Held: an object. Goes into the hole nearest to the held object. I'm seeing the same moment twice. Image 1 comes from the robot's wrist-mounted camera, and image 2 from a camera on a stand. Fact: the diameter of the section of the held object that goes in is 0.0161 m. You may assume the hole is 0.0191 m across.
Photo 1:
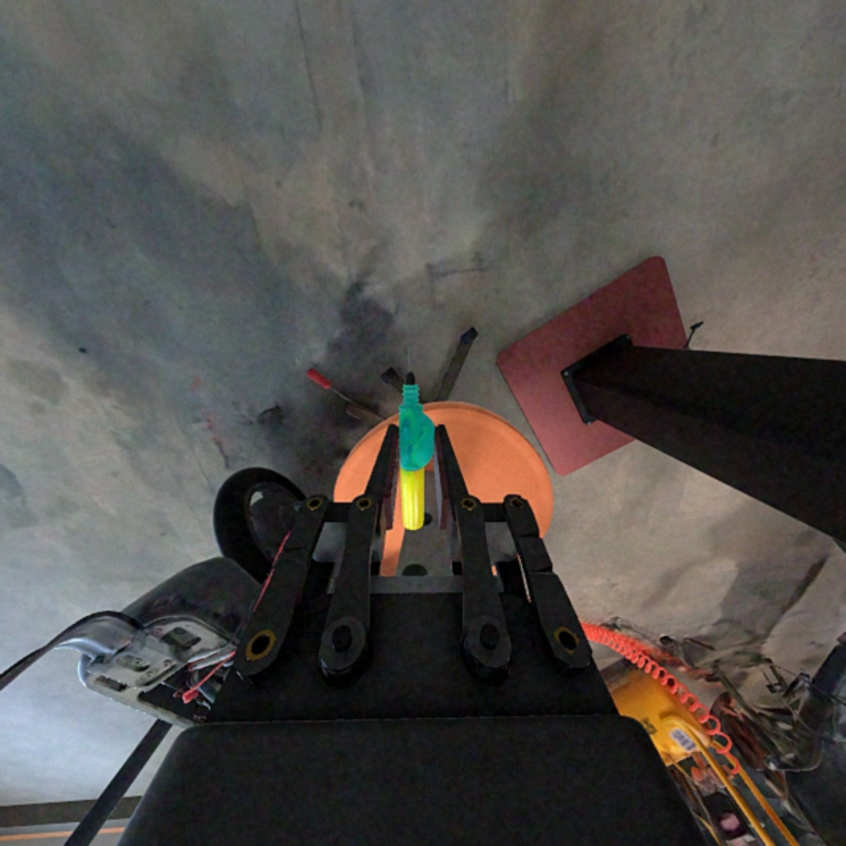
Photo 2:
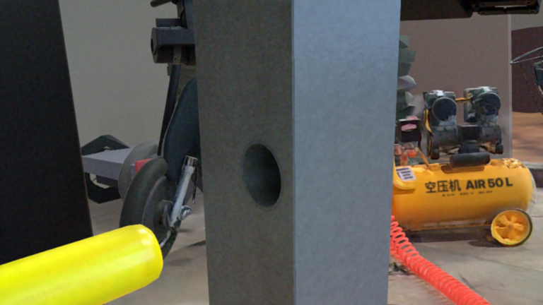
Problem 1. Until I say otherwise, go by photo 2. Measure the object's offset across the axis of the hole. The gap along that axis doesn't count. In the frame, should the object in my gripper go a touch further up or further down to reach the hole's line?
up

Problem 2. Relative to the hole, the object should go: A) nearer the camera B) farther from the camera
A

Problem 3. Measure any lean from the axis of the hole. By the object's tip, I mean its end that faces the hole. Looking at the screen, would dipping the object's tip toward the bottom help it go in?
Yes

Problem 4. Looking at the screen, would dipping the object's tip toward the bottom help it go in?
Yes

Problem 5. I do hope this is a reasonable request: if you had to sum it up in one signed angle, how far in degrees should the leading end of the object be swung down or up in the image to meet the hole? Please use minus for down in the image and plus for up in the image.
-3.9°

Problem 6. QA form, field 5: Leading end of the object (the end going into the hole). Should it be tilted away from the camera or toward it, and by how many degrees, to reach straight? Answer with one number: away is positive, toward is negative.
1.9°

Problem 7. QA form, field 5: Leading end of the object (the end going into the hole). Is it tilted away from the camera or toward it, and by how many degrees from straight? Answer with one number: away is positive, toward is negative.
-1.9°
